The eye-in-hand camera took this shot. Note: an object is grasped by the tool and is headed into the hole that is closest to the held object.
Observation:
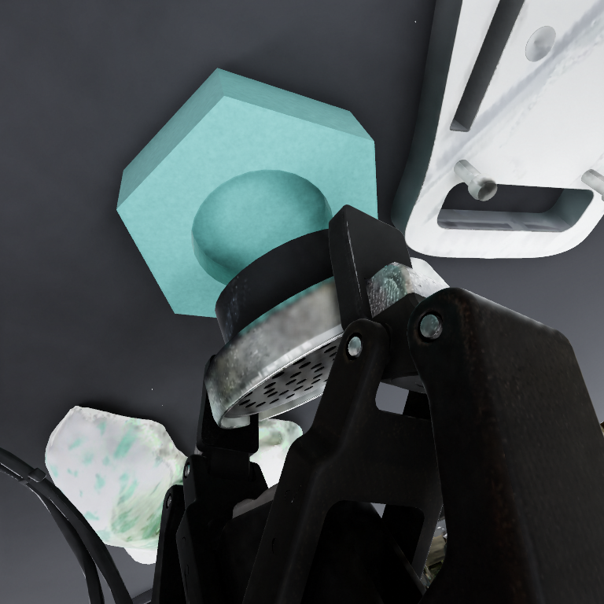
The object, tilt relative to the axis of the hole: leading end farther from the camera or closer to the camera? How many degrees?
Closer, 25°

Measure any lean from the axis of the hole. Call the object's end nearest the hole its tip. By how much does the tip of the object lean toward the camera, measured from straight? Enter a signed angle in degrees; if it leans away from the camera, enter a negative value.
25°

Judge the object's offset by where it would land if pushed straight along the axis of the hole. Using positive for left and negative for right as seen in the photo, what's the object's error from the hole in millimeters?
-6 mm

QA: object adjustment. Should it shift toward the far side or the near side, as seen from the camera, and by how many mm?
Far side, 11 mm

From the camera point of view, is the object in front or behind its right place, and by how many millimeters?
In front, 11 mm

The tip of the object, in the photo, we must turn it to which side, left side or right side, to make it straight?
right

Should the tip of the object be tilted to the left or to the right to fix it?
The tip should be tilted to the right.
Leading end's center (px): [292, 280]
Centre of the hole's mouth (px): [264, 237]
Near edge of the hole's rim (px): [244, 172]
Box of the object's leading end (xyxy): [214, 225, 365, 325]
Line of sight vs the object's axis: 68°
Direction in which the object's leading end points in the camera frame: [-0.45, -0.83, 0.33]
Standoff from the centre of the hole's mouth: 46 mm
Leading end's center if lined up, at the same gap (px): [282, 304]
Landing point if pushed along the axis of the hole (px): [272, 214]
